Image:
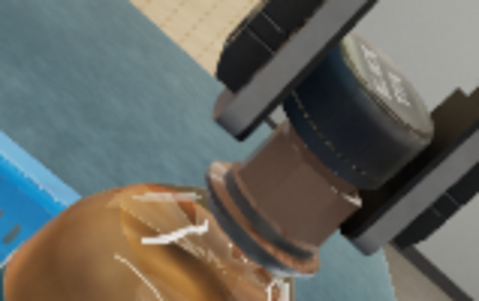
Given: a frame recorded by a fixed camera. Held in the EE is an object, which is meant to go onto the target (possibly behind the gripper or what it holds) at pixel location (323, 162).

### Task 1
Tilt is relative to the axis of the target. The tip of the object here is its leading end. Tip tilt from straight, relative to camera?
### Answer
10° away from the camera.
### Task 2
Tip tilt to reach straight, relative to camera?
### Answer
10° toward the camera.
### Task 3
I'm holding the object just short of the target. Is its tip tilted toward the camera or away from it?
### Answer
Away from the camera.
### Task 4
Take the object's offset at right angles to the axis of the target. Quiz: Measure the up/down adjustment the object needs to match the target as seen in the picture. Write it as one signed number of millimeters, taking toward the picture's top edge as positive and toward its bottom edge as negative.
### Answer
-3.4 mm
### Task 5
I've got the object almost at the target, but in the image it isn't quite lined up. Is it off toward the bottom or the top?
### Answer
top
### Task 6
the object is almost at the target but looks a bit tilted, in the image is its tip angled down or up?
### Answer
its tip is angled up.
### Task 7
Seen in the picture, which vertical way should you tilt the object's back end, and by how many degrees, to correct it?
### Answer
Up, 3°
